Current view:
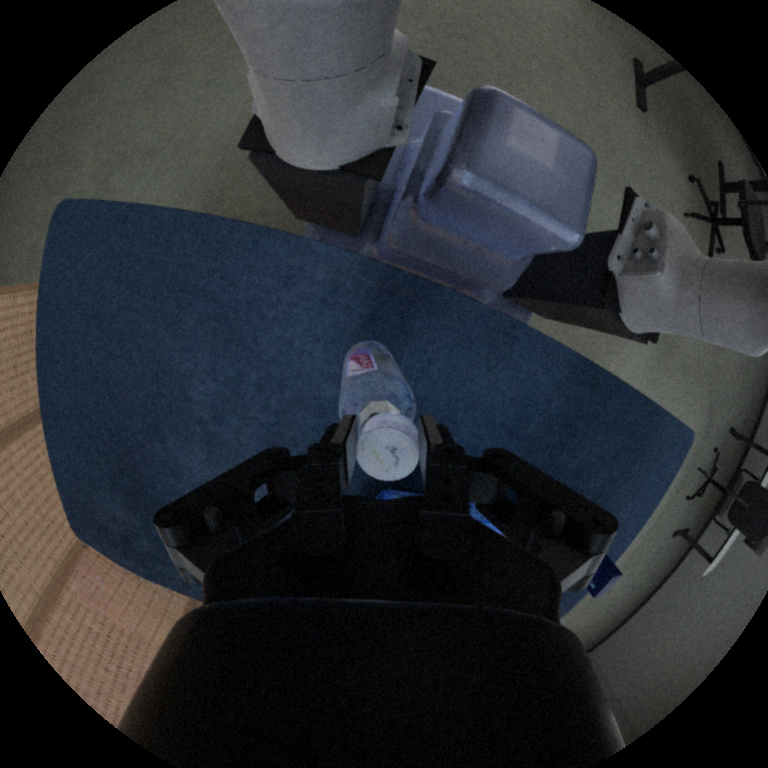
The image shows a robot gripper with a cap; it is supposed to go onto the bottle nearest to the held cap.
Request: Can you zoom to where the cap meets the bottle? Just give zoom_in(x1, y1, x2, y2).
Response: zoom_in(320, 370, 440, 490)
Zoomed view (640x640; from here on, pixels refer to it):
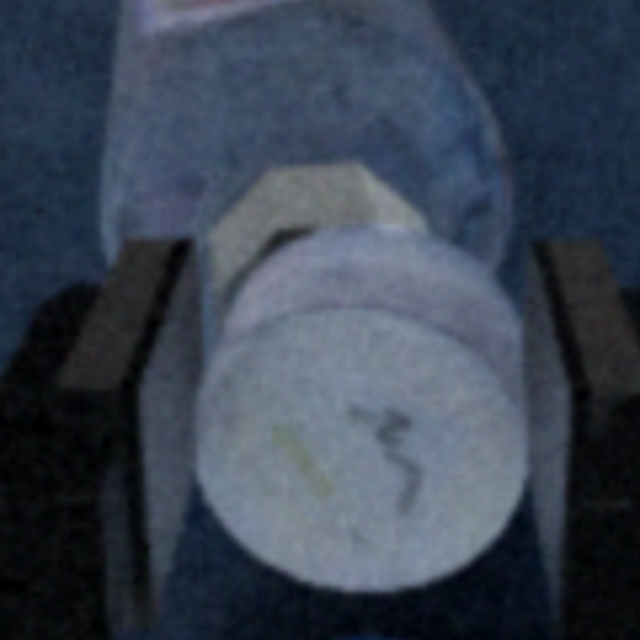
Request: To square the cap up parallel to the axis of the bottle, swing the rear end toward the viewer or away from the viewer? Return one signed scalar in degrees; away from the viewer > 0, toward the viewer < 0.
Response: 3
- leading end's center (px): [376, 358]
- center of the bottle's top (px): [330, 331]
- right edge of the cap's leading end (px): [526, 335]
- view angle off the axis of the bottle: 28 deg
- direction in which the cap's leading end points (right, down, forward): [0.11, -0.29, 0.95]
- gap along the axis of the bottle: 5.5 mm
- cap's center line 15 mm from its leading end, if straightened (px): [395, 428]
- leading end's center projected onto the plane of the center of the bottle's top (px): [370, 335]
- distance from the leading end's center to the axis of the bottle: 4.5 mm
